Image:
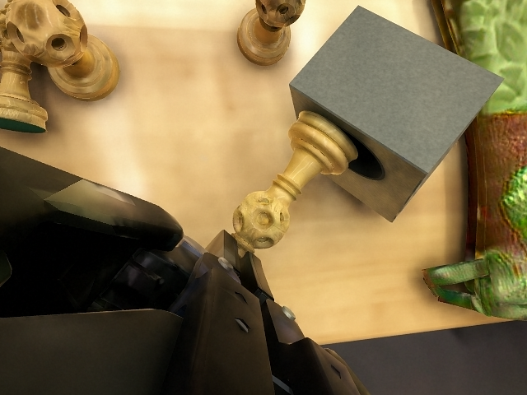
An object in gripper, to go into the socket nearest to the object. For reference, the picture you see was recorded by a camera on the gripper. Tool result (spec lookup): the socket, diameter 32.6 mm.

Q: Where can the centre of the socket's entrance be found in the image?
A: [347, 151]
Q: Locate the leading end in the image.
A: [327, 136]
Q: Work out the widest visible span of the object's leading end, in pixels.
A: 73 px
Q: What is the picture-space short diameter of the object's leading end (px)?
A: 25 px
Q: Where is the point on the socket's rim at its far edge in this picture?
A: [338, 160]
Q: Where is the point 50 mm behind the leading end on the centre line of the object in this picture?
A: [248, 234]
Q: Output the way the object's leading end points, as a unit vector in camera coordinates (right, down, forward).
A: [0.63, -0.77, 0.10]
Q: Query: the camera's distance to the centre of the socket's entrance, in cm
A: 14.6 cm
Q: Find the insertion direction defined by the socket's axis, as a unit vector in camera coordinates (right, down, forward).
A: [0.65, -0.76, 0.08]
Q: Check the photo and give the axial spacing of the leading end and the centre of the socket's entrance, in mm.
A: 0.9 mm
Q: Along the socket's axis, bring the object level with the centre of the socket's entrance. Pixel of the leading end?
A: [329, 134]
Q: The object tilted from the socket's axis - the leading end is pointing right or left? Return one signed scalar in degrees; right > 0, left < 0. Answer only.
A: -1
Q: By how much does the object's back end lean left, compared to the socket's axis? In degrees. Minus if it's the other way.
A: -1
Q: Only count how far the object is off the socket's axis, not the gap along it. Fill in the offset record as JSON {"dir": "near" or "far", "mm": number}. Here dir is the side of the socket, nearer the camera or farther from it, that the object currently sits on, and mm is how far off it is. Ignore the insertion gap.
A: {"dir": "near", "mm": 1.9}
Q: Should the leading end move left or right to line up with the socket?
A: right
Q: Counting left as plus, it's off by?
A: 10.0 mm
